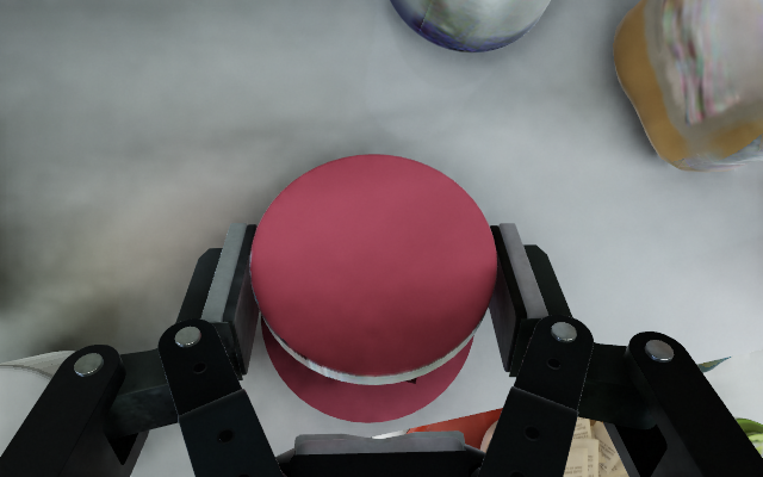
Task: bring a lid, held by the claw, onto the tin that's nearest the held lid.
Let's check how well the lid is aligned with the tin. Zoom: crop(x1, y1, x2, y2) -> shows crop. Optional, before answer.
crop(110, 7, 580, 477)
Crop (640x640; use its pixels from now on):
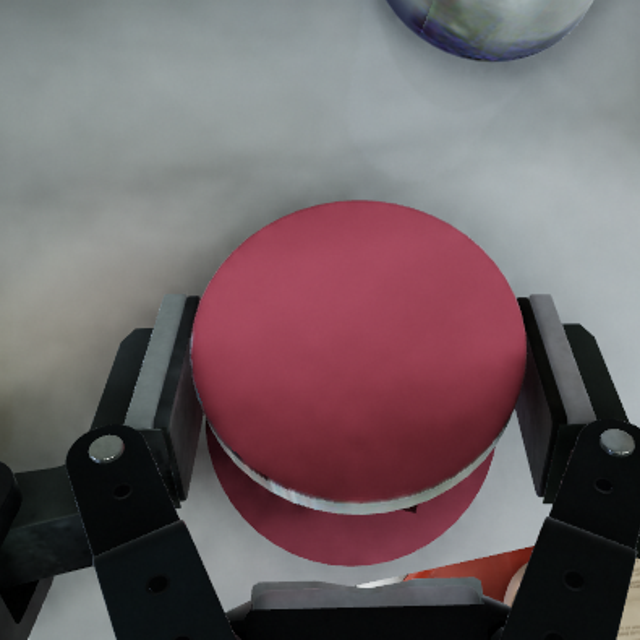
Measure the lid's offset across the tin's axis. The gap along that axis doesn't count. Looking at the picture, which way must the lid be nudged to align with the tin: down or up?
Down
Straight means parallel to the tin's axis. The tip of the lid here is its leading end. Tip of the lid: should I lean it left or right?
Left.
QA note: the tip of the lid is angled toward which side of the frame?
Right
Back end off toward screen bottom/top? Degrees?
Toward screen top, 21°
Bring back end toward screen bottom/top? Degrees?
Toward screen bottom, 21°
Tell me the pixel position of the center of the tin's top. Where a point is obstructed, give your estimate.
x=355, y=413
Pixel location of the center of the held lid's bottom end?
x=359, y=351
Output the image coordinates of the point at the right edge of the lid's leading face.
x=519, y=345
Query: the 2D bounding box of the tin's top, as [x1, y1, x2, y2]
[205, 268, 498, 566]
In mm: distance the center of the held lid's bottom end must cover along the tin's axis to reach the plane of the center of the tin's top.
Can't tell exactly from nearly end-on: probably 4 to 22 mm. A look from the side would settle it.
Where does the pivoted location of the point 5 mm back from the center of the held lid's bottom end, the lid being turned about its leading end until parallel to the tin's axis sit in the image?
x=361, y=349
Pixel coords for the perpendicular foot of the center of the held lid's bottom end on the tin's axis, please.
x=362, y=414
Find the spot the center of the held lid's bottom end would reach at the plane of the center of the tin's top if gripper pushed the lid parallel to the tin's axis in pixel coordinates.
x=352, y=356
